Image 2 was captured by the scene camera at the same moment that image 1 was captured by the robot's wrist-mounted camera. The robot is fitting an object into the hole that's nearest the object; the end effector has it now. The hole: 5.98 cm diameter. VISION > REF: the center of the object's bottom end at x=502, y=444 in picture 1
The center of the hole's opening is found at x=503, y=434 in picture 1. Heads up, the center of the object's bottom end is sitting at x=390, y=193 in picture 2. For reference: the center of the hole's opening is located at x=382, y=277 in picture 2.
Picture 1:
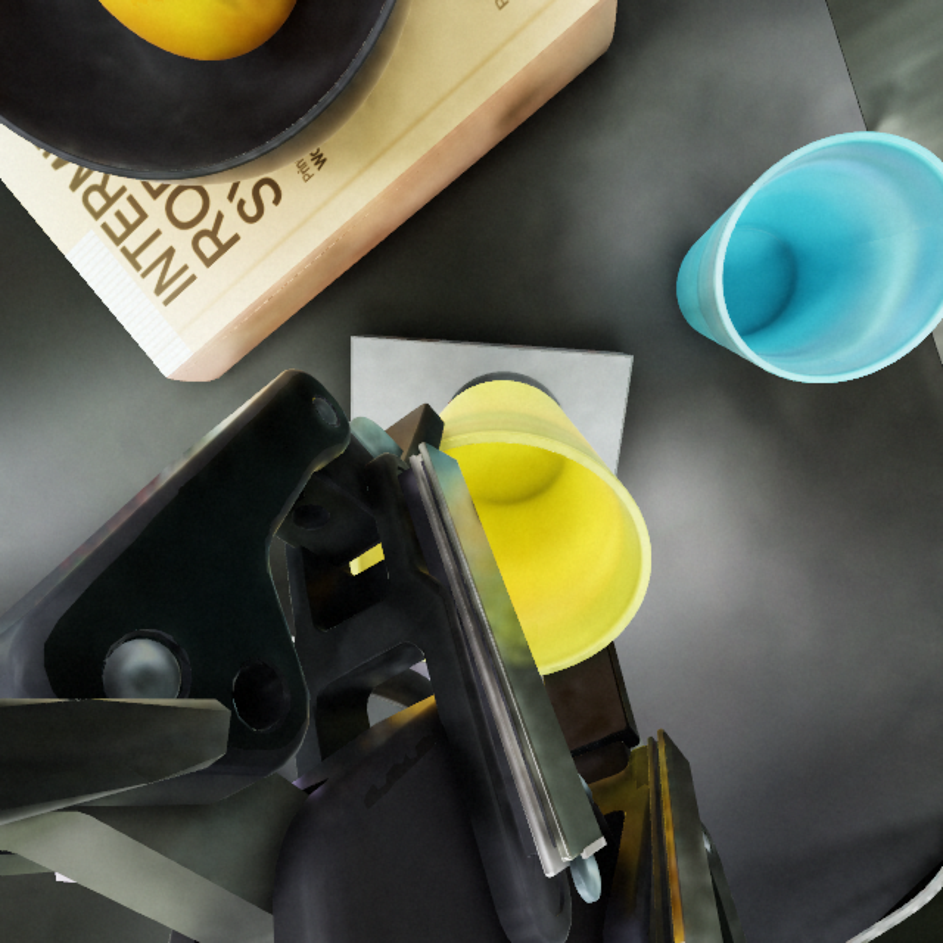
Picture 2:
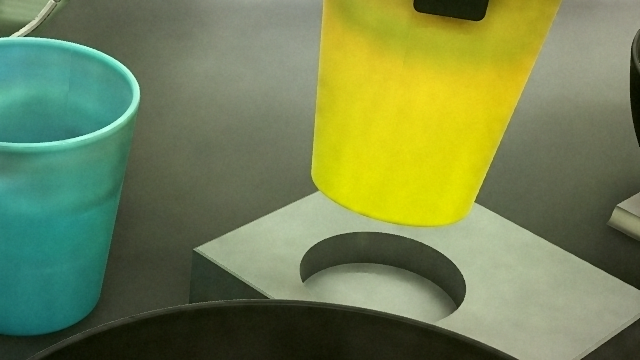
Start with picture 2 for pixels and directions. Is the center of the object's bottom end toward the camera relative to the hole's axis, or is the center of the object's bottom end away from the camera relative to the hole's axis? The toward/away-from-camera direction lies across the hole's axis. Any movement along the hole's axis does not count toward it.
Toward
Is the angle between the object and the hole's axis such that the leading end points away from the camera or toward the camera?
Toward
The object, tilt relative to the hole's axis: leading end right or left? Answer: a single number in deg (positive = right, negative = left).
-4.5
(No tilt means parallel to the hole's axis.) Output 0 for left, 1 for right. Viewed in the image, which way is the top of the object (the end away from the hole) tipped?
1
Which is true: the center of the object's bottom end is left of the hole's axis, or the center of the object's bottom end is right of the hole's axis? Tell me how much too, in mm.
Left, 1.9 mm
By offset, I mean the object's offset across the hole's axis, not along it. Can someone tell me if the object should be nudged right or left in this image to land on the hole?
It should be nudged right.
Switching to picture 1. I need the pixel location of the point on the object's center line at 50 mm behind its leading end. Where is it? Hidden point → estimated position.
x=501, y=504
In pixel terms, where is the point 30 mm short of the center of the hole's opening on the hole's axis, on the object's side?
x=501, y=448
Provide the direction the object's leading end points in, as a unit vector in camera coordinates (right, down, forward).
[0.06, -0.43, 0.90]
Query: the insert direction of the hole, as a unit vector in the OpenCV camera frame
[0.07, -0.27, 0.96]
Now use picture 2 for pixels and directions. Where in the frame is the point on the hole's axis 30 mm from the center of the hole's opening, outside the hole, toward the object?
x=393, y=205
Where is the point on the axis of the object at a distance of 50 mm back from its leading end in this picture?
x=422, y=55
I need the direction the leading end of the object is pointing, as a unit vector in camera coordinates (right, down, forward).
[-0.20, 0.91, 0.37]
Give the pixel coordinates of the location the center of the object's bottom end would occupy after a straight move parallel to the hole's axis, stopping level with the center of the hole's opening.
x=376, y=280
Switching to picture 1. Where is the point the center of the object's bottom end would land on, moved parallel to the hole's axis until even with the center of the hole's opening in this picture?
x=503, y=428
